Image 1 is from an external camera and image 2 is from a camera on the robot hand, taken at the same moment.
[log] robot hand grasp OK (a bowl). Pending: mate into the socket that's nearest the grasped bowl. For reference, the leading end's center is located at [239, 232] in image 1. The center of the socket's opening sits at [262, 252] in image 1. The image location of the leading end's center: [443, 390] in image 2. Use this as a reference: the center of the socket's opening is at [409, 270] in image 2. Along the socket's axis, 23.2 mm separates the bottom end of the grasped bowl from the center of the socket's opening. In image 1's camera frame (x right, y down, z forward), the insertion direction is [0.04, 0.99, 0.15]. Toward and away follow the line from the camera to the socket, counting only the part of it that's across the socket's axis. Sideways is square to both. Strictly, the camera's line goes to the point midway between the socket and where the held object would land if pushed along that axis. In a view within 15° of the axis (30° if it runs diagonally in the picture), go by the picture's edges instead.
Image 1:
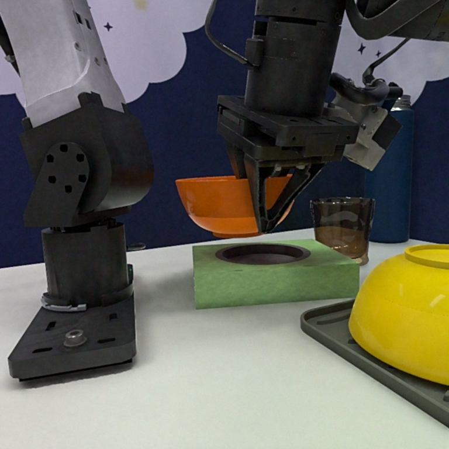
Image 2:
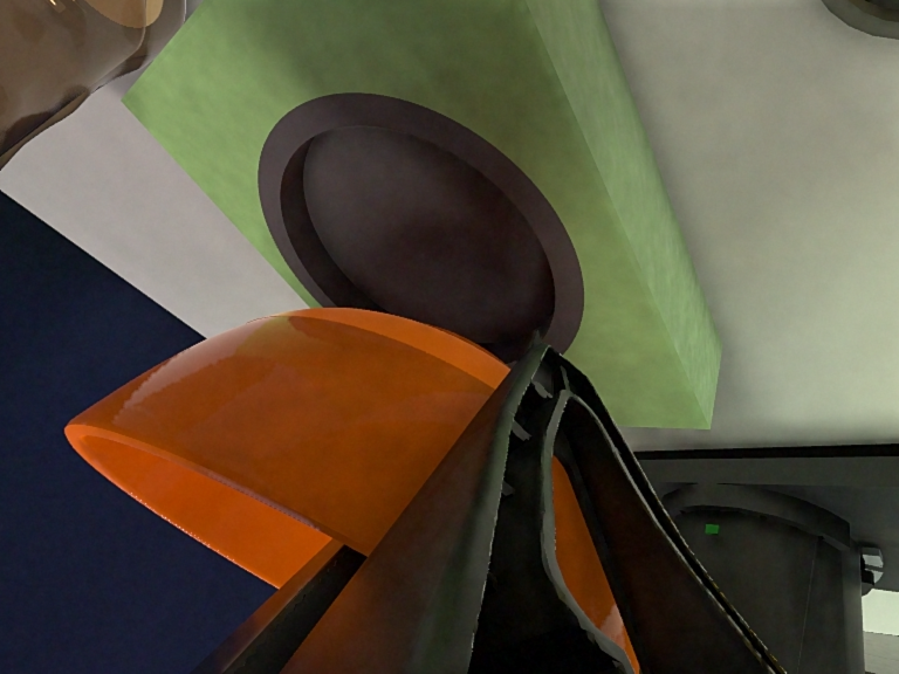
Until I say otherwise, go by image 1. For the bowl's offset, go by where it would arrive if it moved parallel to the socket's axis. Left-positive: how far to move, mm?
-22.3 mm
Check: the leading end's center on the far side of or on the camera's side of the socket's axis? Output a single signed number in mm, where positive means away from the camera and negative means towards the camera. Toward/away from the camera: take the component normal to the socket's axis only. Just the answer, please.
-12.7
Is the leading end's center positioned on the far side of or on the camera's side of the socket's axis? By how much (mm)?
12.7 mm to the camera's side
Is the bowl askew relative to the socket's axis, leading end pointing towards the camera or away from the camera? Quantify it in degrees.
1° away
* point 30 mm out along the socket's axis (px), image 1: [261, 223]
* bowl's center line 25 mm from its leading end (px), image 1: [238, 207]
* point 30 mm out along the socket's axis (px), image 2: [353, 349]
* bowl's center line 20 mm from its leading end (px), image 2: [409, 454]
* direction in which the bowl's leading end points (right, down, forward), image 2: [0.40, -0.72, 0.56]
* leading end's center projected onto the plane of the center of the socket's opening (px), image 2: [476, 328]
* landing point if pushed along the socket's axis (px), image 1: [240, 255]
